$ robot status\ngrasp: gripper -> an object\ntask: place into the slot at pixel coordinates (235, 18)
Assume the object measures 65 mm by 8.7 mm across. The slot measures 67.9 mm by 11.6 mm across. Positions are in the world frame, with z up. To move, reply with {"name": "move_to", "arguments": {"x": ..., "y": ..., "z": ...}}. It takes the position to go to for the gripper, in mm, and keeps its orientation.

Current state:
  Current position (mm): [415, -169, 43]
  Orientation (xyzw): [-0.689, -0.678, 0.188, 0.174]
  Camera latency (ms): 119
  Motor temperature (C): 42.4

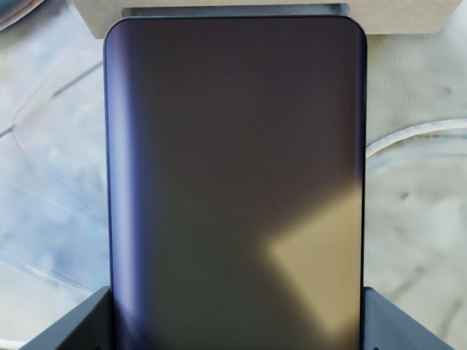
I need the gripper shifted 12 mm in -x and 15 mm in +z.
{"name": "move_to", "arguments": {"x": 403, "y": -169, "z": 58}}
